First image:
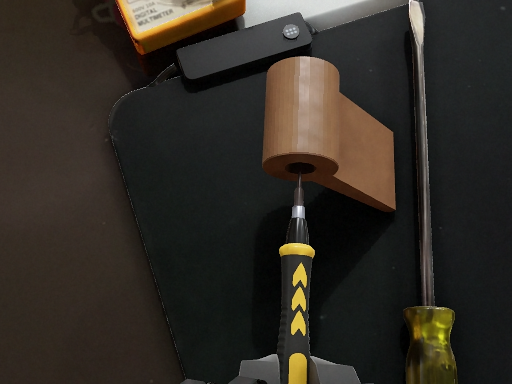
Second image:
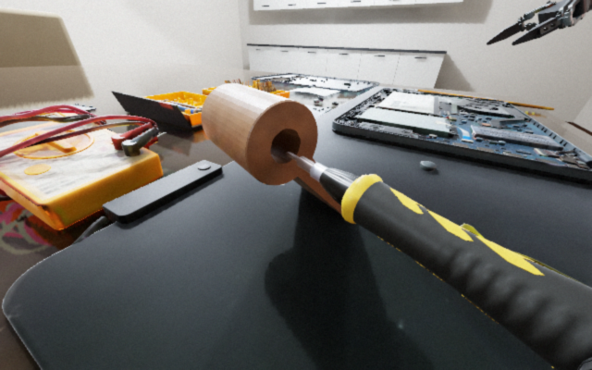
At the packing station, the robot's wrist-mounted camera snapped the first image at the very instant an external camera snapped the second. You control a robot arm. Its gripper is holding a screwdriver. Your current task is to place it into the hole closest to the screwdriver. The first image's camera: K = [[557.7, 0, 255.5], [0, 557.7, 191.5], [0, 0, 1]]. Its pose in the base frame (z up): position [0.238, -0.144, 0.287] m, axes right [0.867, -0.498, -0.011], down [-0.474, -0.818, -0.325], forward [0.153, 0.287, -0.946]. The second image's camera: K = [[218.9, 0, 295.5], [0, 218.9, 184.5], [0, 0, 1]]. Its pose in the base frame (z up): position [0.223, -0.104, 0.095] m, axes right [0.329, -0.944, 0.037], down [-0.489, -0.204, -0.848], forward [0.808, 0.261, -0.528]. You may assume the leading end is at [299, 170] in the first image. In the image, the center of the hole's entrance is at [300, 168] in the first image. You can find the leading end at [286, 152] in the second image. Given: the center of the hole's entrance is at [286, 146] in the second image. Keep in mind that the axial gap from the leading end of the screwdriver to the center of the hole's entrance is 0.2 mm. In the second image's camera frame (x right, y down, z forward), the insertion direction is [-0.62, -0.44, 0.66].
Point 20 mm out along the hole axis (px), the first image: [299, 212]
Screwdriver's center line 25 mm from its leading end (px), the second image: [333, 181]
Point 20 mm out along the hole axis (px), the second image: [323, 167]
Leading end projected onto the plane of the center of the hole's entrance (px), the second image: [285, 152]
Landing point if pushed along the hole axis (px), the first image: [299, 170]
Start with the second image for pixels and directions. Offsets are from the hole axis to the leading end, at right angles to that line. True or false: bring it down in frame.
False
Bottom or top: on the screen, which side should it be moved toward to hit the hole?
top
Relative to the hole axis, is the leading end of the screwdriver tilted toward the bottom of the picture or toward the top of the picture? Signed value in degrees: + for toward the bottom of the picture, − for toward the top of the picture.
-1
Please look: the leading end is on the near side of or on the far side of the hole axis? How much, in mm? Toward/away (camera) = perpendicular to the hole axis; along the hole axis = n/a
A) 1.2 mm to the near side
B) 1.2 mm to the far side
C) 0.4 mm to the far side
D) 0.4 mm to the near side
B
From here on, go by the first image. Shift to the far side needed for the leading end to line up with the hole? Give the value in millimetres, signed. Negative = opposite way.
-2.2
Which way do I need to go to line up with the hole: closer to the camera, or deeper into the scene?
Closer to the camera.
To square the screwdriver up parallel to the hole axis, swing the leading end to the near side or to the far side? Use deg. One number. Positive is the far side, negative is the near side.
+1
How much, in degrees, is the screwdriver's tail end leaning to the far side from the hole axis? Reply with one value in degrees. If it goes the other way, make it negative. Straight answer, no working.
+1
